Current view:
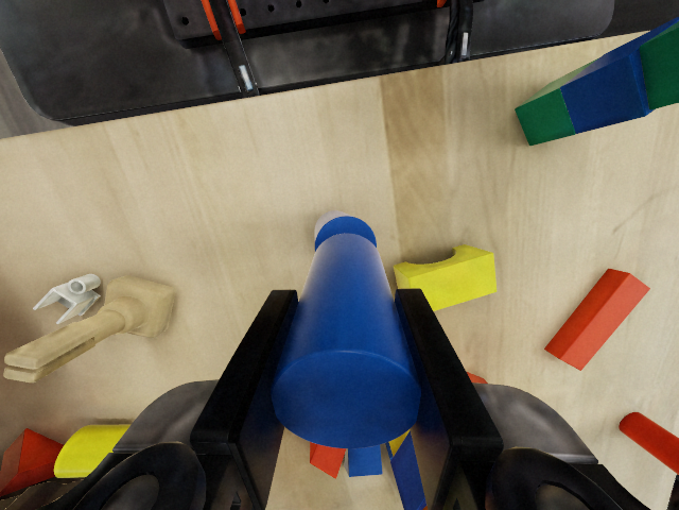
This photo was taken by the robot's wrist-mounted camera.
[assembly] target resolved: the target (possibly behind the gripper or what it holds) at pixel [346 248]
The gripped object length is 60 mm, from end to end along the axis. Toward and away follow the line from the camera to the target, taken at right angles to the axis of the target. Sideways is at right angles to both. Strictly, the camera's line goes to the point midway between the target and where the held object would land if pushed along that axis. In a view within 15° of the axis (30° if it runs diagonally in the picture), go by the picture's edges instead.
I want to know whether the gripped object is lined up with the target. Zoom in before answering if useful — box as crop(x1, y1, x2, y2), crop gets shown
crop(230, 200, 500, 470)
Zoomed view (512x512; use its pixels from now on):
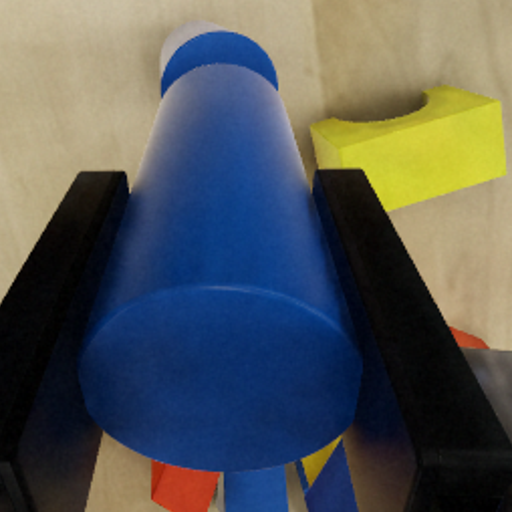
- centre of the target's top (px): (220, 91)
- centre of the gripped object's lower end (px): (221, 123)
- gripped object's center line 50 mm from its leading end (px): (219, 312)
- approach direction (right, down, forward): [-0.11, -0.24, 0.97]
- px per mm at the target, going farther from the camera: 3.9
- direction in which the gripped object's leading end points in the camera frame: [0.03, -0.41, 0.91]
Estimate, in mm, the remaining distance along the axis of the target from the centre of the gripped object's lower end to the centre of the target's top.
Can't tell exactly from nearly end-on: about 6 to 17 mm. A side view would settle it.
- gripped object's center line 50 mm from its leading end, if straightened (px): (283, 245)
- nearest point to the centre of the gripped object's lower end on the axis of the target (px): (225, 99)
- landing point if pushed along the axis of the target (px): (216, 113)
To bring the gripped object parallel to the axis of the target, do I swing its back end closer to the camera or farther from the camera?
closer
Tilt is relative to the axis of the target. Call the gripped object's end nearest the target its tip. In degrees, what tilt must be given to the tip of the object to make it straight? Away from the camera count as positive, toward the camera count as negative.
+6°
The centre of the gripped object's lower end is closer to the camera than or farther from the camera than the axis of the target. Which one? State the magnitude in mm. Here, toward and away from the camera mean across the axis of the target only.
farther, 4.4 mm
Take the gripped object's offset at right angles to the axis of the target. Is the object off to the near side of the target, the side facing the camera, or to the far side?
far
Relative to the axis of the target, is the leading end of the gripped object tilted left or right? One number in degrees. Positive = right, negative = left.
12
